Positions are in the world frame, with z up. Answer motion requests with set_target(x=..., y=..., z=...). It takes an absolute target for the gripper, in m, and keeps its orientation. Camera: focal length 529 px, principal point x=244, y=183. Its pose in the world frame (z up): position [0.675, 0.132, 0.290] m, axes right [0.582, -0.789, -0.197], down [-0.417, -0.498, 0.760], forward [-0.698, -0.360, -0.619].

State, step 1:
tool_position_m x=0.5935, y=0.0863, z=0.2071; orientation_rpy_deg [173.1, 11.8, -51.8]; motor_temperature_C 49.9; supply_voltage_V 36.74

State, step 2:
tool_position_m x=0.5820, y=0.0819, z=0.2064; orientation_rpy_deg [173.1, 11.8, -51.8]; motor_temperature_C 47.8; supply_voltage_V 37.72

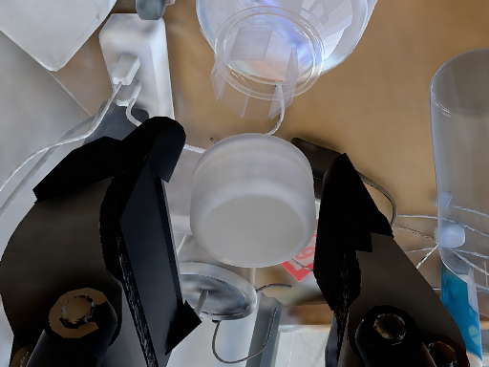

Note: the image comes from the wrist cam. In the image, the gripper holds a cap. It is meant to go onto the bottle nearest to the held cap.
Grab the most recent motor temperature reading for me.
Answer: 47.8 C

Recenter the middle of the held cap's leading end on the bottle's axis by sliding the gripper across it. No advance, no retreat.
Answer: set_target(x=0.5802, y=0.0883, z=0.2064)

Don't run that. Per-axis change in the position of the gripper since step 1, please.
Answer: x=-0.0115, y=-0.0044, z=-0.0007

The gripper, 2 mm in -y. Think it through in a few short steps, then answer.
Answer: Now at x=0.5820, y=0.0819, z=0.2064
Move by x=0.0000, y=-0.0020, z=0.0000
x: 0.5820 + 0.0000 = 0.5820
y: 0.0819 - 0.0020 = 0.0799
z: 0.2064 + 0.0000 = 0.2064
Answer: set_target(x=0.5820, y=0.0799, z=0.2064)
